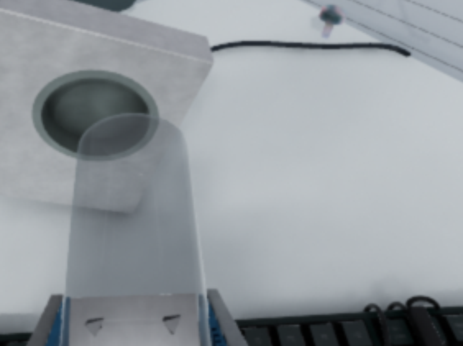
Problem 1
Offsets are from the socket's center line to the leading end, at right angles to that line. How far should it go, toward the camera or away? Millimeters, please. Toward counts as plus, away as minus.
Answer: +5 mm

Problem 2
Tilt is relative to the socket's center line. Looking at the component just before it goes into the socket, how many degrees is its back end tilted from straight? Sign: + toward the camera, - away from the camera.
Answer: -6°

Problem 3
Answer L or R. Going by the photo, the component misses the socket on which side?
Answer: R
